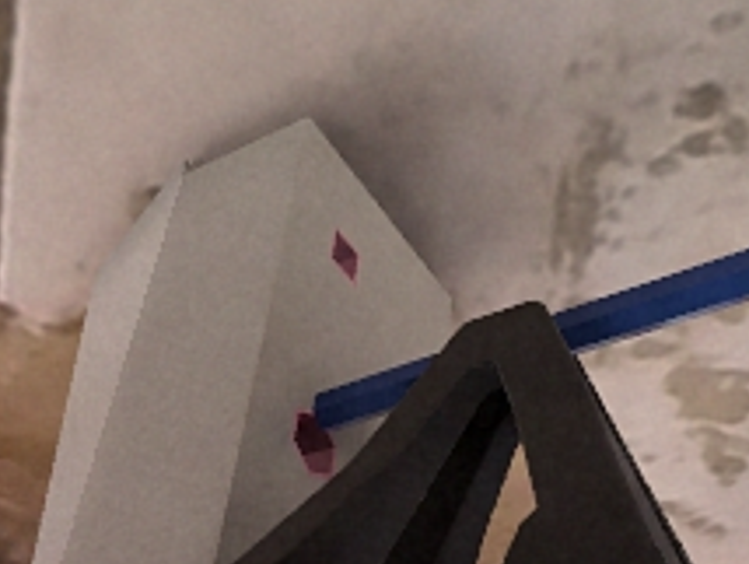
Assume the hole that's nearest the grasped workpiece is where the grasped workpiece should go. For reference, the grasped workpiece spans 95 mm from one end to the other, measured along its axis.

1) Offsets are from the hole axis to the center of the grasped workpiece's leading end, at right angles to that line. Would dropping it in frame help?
Yes
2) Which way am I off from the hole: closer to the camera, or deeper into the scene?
Deeper into the scene.
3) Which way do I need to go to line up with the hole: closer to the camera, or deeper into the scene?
Closer to the camera.
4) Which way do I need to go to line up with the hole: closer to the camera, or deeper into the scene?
Closer to the camera.
